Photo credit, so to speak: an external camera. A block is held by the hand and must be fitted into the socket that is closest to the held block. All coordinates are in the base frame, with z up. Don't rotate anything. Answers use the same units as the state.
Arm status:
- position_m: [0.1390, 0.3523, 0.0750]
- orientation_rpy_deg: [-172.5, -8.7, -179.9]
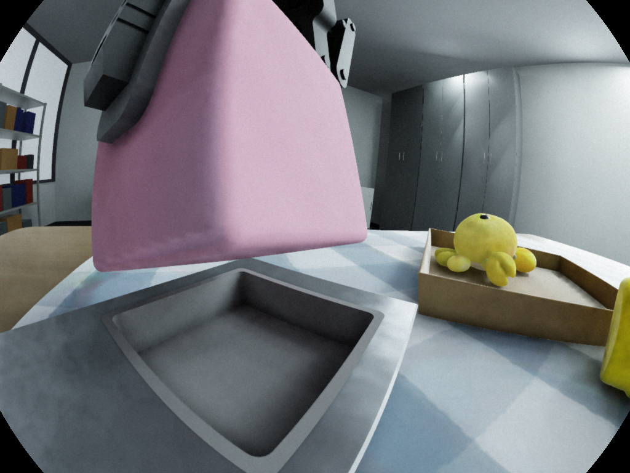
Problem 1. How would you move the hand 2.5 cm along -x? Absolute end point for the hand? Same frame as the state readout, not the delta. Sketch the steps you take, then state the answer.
Now at [0.1390, 0.3523, 0.0750]
Move by [-0.0250, 0.0000, 0.0000]
x: 0.1390 - 0.0250 = 0.1140
y: 0.3523 + 0.0000 = 0.3523
z: 0.0750 + 0.0000 = 0.0750
=> [0.1140, 0.3523, 0.0750]

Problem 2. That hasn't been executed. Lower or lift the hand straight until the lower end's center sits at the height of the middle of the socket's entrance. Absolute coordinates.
[0.1390, 0.3523, 0.0584]
